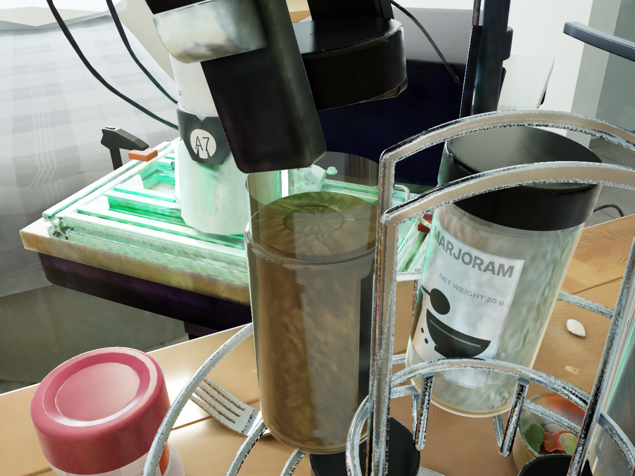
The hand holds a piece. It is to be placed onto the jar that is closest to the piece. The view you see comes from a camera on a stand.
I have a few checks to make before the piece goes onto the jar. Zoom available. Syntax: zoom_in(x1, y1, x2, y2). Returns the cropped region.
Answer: zoom_in(160, 0, 480, 320)
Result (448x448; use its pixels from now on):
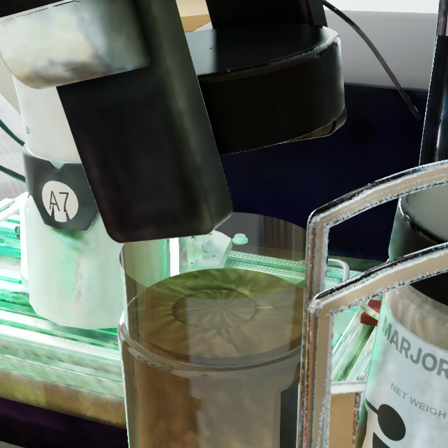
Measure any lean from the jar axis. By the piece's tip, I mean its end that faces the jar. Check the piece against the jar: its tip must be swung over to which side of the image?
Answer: Left
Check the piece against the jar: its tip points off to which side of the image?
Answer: Right
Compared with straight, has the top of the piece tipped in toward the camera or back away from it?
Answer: It has tipped 1.7 degrees back away from the camera.
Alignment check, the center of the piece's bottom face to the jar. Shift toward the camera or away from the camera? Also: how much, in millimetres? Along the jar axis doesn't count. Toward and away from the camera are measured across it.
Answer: 0.1 mm away
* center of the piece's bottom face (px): (219, 119)
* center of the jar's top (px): (222, 308)
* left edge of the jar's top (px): (130, 310)
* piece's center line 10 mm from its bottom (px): (212, 63)
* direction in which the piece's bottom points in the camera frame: [0.13, 0.87, 0.48]
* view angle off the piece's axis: 75.7°
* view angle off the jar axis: 61.3°
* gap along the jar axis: 39.1 mm
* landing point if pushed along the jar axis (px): (223, 308)
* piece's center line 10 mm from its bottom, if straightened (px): (218, 62)
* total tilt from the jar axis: 6.5°
